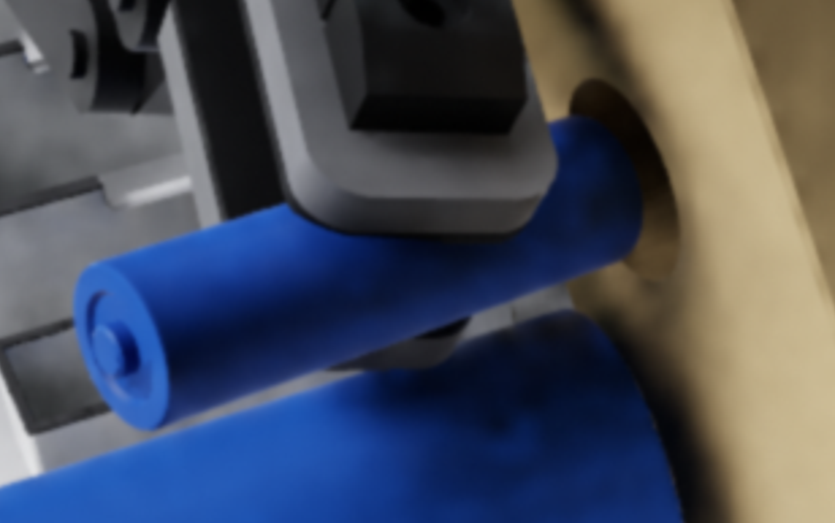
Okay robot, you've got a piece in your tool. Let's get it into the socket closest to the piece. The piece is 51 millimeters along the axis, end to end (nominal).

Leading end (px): x=597, y=188
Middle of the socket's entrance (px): x=622, y=180
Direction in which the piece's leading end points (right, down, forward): [0.72, -0.32, 0.62]
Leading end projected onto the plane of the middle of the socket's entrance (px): x=622, y=178
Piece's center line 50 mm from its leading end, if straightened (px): x=79, y=383
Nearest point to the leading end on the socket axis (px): x=596, y=190
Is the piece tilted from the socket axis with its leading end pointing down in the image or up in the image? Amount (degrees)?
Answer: Down, 1.6 degrees
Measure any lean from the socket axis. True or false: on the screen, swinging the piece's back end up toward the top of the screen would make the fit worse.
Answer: True
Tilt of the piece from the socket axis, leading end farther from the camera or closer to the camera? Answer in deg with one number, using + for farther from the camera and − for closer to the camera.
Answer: 13.6
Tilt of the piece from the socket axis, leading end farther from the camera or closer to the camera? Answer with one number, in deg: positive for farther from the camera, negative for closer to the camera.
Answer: 13.6
